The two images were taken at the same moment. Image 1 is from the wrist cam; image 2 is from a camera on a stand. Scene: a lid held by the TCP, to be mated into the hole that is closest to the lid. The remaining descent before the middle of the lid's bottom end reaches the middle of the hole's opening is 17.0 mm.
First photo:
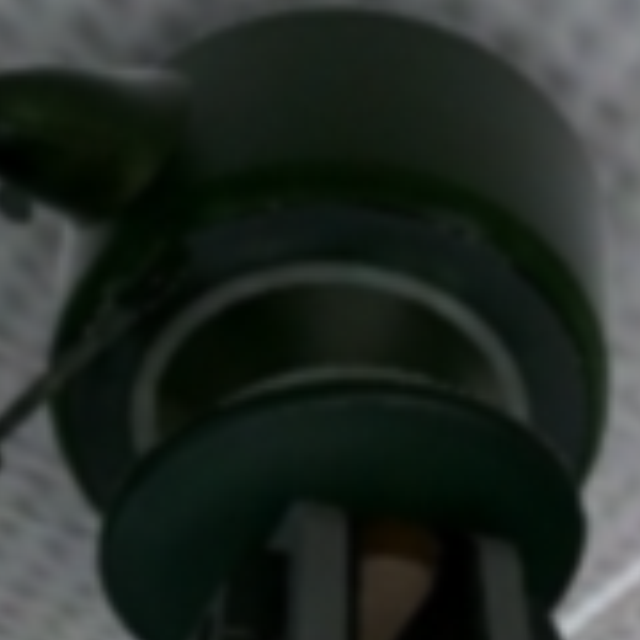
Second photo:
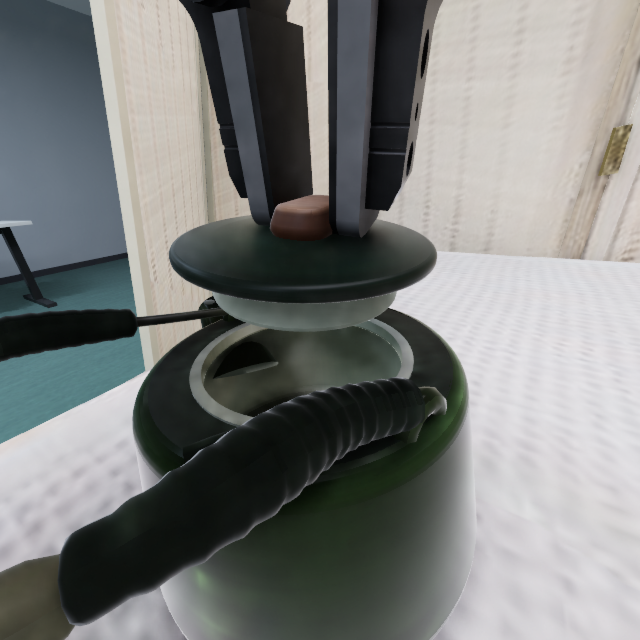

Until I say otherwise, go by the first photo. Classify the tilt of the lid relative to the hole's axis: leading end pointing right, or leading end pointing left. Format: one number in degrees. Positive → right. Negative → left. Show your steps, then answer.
Leading end at [341, 491]
10 mm back along its center line: [345, 550]
If it were straight, that would be at [339, 544]
The difference has a component of 6.8 px right
At about 7.81 px/mm, that's 6.8 / 7.81 = 0.9 mm
Its tail end leans asin(0.9 / 10) = 5° that way, so its leading end points left
Answer: -5

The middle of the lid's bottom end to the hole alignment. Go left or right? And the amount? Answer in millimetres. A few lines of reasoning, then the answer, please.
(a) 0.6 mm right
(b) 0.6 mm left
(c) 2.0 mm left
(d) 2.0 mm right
Leading end at [341, 491], hole at [330, 435]
Gap along the axis ≈ 17.0 mm
Pushed straight in, it lands at [345, 413]
Its miss has a component of 13.2 px right
Scale that way ≈ 6.72 px/mm
Offset = 13.2 / 6.72 = 2.0 mm
Answer: c

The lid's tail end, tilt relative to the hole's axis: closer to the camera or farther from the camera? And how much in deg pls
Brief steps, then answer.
Leading end at [341, 491]
10 mm back along its center line: [345, 550]
If it were straight, that would be at [339, 544]
The difference has a component of 5.6 px farther from the camera
At about 5.63 px/mm, that's 5.6 / 5.63 = 1.0 mm
Its tail end leans asin(1.0 / 10) = 6° that way, so its leading end points closer to the camera
Answer: Farther, 6°

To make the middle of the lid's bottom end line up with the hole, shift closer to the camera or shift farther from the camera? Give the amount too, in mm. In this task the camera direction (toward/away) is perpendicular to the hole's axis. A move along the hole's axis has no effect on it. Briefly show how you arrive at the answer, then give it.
The first photo: leading end at [341, 491], hole at [330, 435]
The second photo: leading end at [306, 286], hole at [302, 349]
Let g be the gap along the axis, d the offset away from the first photo's camera, and s the offset to the right in the first photo
s ≈ 2.0 mm
In the first photo it looks 7.5 mm out along the axis: 0.63 g + 0.77 d - 0.01 s = 7.5
In the second photo it looks 16.7 mm out along the axis: 0.87 g - 0.49 d - 0.09 s = 16.7
Solving: g = 17.0 mm, d = -4.2 mm
Answer: Farther, 4.2 mm
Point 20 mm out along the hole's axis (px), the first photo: [325, 529]
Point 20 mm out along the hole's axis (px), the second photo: [295, 280]
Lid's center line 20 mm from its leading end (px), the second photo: [305, 207]
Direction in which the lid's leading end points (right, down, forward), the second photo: [-0.02, 0.86, 0.51]
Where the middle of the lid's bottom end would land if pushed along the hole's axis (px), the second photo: [310, 342]

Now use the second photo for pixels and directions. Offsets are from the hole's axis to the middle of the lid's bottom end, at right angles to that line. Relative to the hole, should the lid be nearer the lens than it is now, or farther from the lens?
Nearer

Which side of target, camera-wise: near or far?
Far.
